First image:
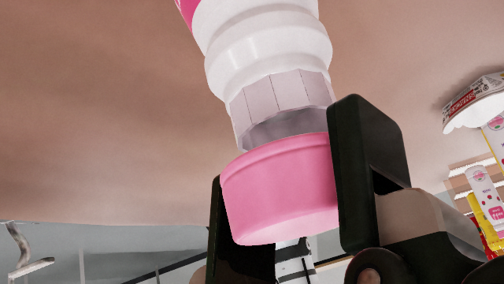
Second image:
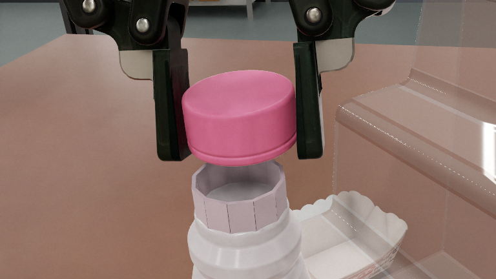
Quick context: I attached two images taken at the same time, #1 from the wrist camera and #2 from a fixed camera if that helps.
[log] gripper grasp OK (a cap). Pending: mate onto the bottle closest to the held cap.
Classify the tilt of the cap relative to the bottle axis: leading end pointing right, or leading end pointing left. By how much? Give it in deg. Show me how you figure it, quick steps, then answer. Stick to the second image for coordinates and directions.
Leading end at (243, 138)
10 mm back along its center line: (240, 113)
If it were straight, that would be at (240, 113)
The difference has a component of 0.5 px left
At about 2.86 px/mm, that's 0.5 / 2.86 = 0.2 mm
Its rear end leans asin(0.2 / 10) = 1° that way, so its leading end points right
Answer: Right, 1 degree
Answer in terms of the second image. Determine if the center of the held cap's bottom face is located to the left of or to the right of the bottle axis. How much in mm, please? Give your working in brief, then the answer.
Leading end at (243, 138), bottle at (238, 176)
Gap along the axis ≈ 11.2 mm
Pushed straight on, it lands at (246, 165)
Its miss has a component of 9.5 px right
Scale that way ≈ 2.77 px/mm
Offset = 9.5 / 2.77 = 3.4 mm
Answer: Right, 3.4 mm
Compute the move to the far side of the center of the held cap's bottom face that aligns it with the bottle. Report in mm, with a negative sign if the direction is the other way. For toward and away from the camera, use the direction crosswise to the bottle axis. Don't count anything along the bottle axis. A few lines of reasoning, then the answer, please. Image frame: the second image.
The second image: leading end at (243, 138), bottle at (238, 176)
The first image: leading end at (287, 161), bottle at (289, 133)
Let g be the gap along the axis, d the offset away from the second image's camera, and s the offset to the right in the second image
s ≈ 3.4 mm
In the second image it looks 13.2 mm out along the axis: 0.85 g + 0.53 d - 0.01 s = 13.2
In the first image it looks 7.6 mm out along the axis: 0.92 g - 0.26 d - 0.29 s = 7.6
Solving: g = 11.3 mm, d = 6.9 mm
Answer: -6.9
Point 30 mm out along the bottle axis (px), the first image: (317, 227)
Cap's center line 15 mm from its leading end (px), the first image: (301, 212)
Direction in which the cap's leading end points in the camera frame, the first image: [-0.22, -0.90, 0.38]
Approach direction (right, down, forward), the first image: [-0.23, -0.89, 0.39]
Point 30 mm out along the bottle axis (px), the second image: (229, 99)
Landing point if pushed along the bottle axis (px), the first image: (277, 127)
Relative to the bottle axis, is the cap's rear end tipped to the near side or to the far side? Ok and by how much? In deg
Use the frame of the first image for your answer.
Far side, 1 degree
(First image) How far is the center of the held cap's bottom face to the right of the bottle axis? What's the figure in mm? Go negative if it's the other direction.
-3.0
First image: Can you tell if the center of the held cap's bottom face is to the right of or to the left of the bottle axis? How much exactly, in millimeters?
Left, 3.0 mm
